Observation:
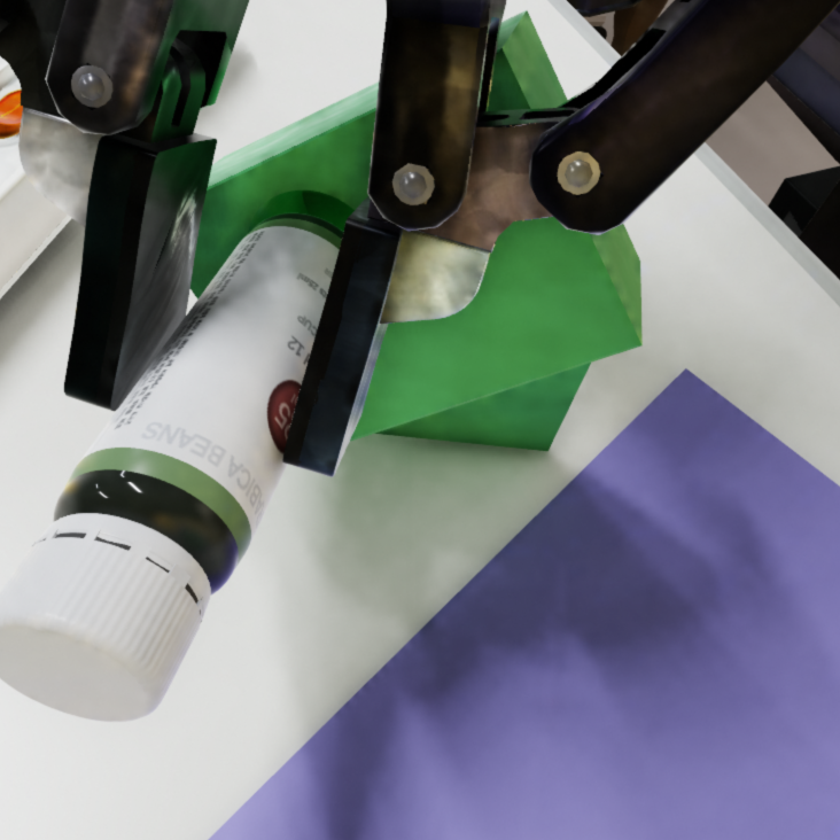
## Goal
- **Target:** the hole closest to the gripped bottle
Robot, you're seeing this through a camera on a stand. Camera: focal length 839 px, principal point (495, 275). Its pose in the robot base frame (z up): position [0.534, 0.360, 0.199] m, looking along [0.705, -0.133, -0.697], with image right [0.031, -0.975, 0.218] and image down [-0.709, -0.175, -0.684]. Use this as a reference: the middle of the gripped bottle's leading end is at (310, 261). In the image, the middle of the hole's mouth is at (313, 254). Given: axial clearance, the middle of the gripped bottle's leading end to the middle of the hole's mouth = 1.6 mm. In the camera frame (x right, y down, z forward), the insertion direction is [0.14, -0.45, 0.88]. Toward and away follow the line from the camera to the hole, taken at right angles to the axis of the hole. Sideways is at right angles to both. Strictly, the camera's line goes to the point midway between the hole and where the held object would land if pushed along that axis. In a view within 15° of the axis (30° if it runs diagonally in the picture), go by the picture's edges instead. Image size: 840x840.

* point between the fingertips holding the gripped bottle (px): (225, 408)
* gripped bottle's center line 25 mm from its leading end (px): (257, 350)
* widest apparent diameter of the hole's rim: 140 px
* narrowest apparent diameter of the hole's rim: 116 px
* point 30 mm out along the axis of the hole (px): (247, 338)
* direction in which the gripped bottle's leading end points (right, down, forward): [0.16, -0.58, 0.80]
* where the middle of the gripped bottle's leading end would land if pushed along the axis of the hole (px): (313, 257)
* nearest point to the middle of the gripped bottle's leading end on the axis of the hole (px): (310, 258)
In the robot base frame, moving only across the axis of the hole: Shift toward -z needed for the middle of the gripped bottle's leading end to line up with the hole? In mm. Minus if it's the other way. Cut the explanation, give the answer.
-1
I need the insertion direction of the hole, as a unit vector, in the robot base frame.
[0.94, -0.18, -0.28]
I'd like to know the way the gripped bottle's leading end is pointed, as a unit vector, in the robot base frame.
[0.98, -0.16, -0.12]
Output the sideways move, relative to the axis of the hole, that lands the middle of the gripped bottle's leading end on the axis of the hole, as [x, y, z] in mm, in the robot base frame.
[0.2, 0.0, 0.6]
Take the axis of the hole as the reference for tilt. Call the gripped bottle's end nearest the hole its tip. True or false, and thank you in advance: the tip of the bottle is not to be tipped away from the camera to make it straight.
False
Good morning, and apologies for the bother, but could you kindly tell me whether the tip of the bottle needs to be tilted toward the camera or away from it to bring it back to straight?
Away
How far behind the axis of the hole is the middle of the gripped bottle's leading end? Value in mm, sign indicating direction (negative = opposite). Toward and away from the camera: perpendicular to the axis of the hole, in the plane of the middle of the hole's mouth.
+1
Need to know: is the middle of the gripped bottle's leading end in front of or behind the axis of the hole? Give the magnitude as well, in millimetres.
1 mm behind
